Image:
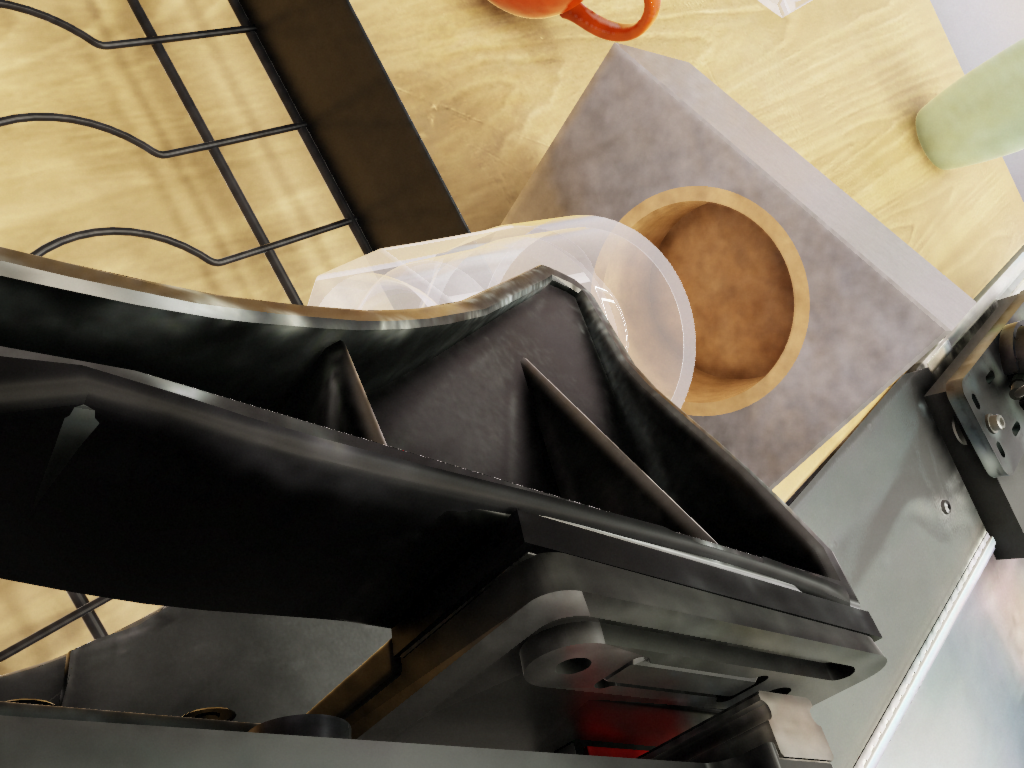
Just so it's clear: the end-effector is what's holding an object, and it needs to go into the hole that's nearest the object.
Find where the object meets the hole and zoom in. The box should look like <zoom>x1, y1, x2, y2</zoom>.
<zoom>340, 30, 900, 590</zoom>
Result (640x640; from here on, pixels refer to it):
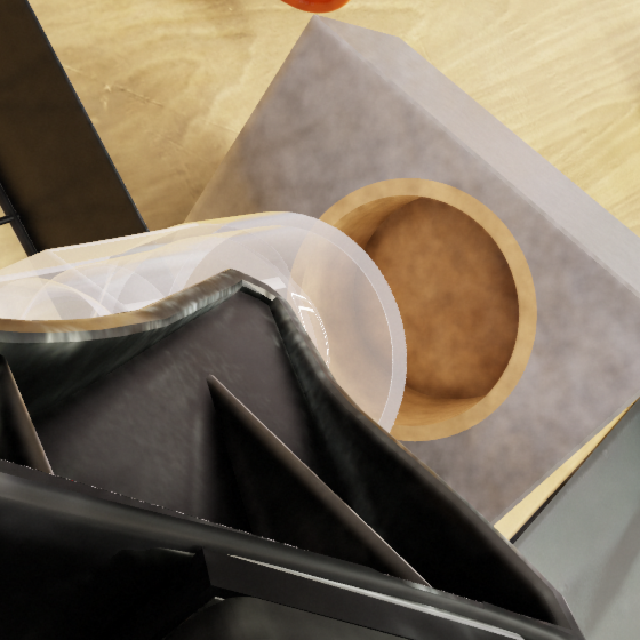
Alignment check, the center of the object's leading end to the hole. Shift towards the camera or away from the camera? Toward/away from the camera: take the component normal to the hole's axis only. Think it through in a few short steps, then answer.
Leading end at x=272, y=356, hole at x=401, y=313
Gap along the axis ≈ 66.4 mm
Pushed straight in, it lands at x=392, y=316
Its miss has a component of 9.3 px away from the camera
Scale that way ≈ 3.31 px/mm
Offset = 9.3 / 3.31 = 2.8 mm
Answer: towards
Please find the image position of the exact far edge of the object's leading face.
x=166, y=391
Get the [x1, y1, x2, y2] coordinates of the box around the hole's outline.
[299, 195, 519, 425]
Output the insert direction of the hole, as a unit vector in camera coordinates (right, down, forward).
[0.58, -0.21, 0.79]
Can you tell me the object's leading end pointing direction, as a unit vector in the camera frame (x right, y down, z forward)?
[0.58, -0.13, 0.80]
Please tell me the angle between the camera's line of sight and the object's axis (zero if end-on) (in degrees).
32°
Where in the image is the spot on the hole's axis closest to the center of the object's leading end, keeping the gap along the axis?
x=282, y=353
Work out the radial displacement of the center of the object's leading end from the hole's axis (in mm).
2.8 mm
